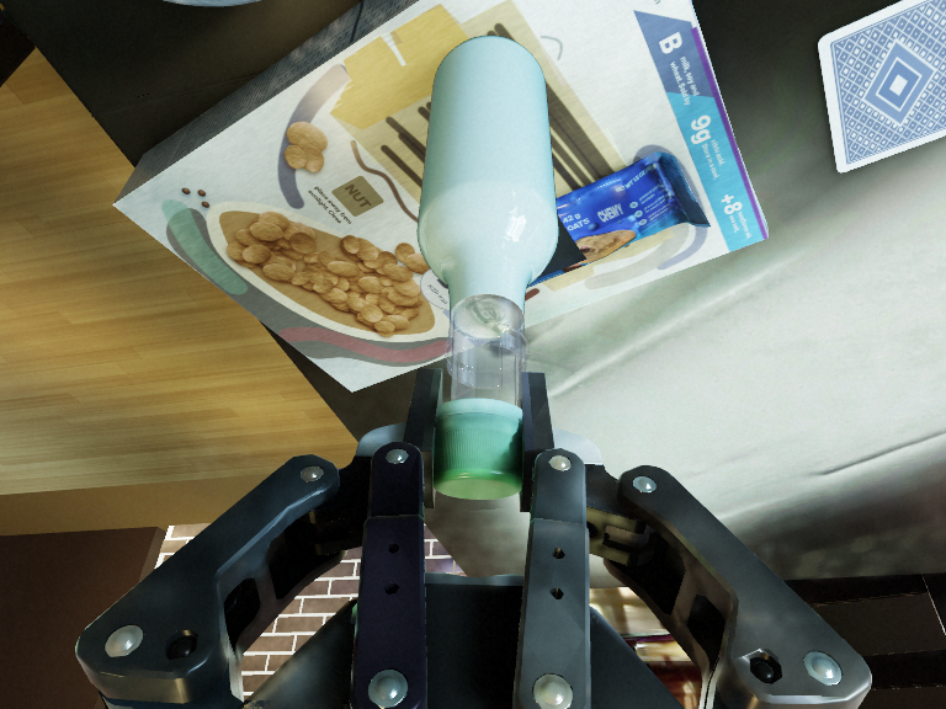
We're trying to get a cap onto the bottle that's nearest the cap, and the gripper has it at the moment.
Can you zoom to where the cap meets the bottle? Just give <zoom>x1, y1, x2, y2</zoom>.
<zoom>360, 340, 550, 530</zoom>
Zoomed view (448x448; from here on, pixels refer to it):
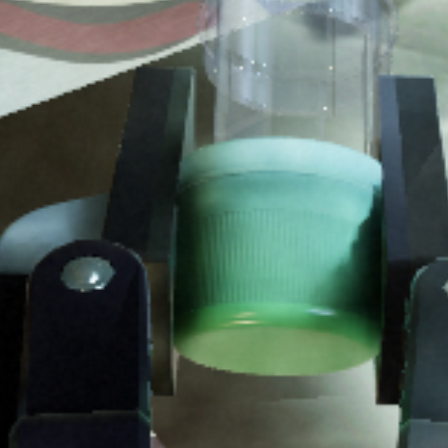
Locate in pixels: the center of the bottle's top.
(296, 156)
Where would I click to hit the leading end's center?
(280, 177)
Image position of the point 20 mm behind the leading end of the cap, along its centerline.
(275, 346)
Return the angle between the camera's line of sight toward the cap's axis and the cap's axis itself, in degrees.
68.9°
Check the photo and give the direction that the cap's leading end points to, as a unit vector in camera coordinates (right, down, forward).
[0.03, -0.89, 0.45]
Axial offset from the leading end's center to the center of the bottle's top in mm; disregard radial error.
2.6 mm
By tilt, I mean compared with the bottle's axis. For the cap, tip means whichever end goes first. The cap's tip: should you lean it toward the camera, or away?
away
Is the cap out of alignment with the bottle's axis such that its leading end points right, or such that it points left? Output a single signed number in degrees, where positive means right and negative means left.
+0.5
